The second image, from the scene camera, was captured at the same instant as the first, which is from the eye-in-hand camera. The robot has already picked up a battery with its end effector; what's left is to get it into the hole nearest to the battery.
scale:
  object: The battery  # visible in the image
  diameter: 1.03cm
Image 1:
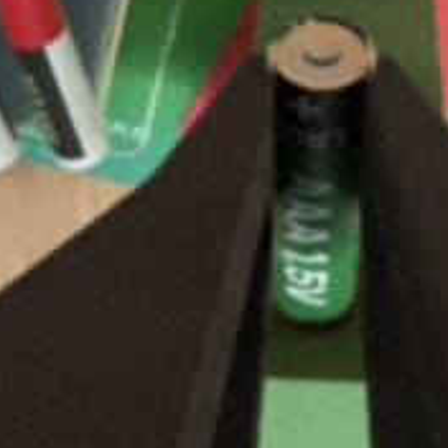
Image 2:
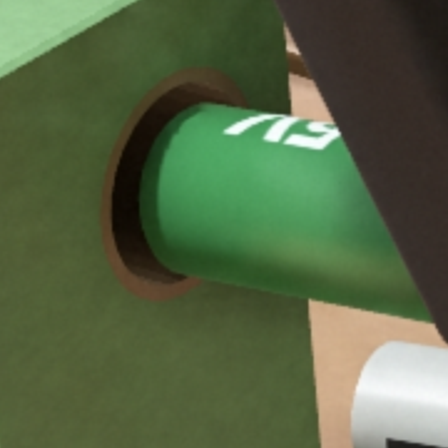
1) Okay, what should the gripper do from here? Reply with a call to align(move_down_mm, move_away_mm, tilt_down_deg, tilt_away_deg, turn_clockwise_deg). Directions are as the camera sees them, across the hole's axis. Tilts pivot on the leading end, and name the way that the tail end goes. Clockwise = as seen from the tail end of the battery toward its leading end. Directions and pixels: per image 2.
align(0.0, -0.5, 5, 2, 0)
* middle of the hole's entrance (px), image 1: (315, 293)
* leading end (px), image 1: (313, 289)
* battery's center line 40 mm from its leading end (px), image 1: (321, 75)
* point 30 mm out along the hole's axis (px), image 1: (325, 125)
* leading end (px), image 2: (190, 187)
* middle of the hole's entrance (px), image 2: (179, 183)
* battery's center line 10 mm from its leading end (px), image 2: (320, 211)
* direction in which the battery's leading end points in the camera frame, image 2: [-0.75, -0.16, 0.64]
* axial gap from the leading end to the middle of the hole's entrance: 1 mm
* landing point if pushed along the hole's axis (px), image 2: (183, 185)
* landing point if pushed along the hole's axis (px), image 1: (312, 291)
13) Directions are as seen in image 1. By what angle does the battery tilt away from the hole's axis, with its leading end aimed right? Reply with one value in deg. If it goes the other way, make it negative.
0
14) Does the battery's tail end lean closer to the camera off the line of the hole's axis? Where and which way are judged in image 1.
yes
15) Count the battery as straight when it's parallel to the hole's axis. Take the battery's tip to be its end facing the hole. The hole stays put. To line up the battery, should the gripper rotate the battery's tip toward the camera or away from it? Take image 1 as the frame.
Rotate the tip 5° toward the camera.
